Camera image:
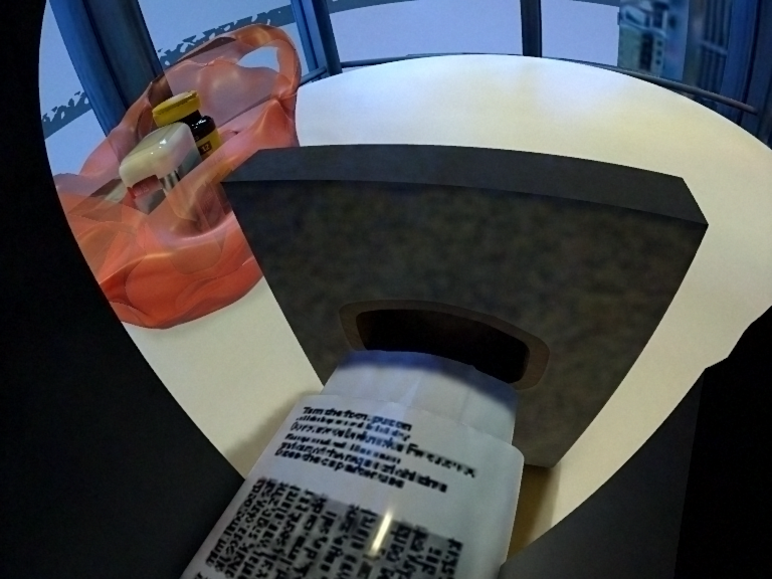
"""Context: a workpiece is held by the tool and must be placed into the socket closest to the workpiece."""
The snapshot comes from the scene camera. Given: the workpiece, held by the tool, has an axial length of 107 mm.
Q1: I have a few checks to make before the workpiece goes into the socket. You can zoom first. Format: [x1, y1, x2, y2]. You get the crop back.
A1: [250, 119, 710, 579]
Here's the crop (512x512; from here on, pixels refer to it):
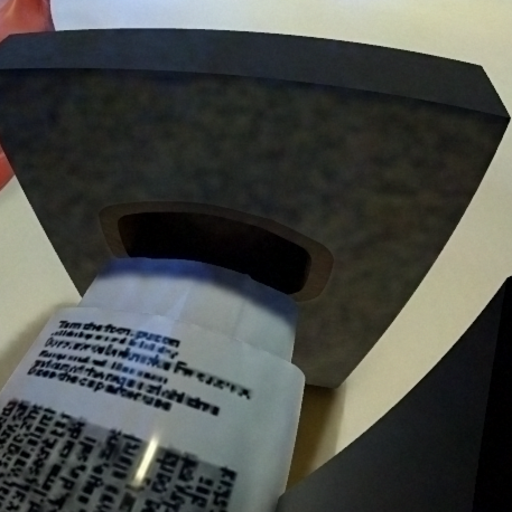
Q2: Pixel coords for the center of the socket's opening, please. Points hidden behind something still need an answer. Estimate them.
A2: (211, 257)
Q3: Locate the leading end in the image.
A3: (195, 306)
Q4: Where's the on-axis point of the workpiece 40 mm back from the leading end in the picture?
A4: (116, 498)
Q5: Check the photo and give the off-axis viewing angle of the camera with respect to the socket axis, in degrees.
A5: 57°
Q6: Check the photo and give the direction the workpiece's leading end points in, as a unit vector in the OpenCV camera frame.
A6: [0.34, -0.54, 0.77]
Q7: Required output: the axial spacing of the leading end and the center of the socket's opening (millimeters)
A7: 12.4 mm
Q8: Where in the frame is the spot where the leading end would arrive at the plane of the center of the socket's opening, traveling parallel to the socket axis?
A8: (211, 256)
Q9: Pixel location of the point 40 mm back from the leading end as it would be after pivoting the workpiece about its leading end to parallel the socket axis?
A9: (123, 503)
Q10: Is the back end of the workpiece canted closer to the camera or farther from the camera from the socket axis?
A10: Closer
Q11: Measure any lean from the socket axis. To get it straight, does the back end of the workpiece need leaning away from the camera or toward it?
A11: Away from the camera
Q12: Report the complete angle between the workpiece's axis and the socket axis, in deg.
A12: 13°
